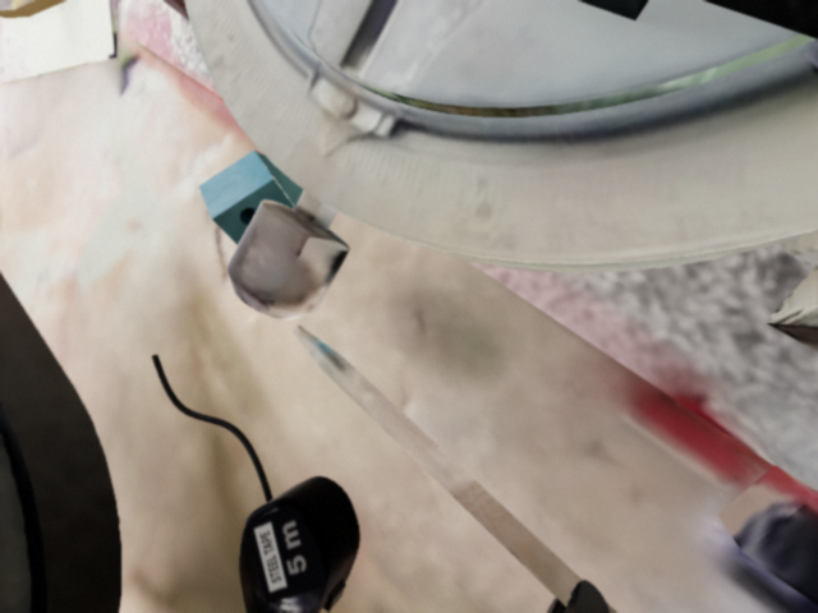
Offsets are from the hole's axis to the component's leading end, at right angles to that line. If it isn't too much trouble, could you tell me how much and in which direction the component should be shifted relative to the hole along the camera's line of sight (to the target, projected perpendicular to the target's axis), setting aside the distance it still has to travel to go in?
3.9 mm toward the camera
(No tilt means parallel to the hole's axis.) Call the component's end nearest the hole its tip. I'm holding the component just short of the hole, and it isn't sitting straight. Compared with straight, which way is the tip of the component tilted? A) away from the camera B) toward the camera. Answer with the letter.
B
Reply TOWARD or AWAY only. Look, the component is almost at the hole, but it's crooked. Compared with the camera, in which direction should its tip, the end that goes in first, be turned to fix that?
AWAY
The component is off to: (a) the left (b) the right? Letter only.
a
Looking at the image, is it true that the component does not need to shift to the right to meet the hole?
No
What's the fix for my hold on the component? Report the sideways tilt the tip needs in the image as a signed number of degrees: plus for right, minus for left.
17°
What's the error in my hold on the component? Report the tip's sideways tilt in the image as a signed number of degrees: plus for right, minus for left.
-17°
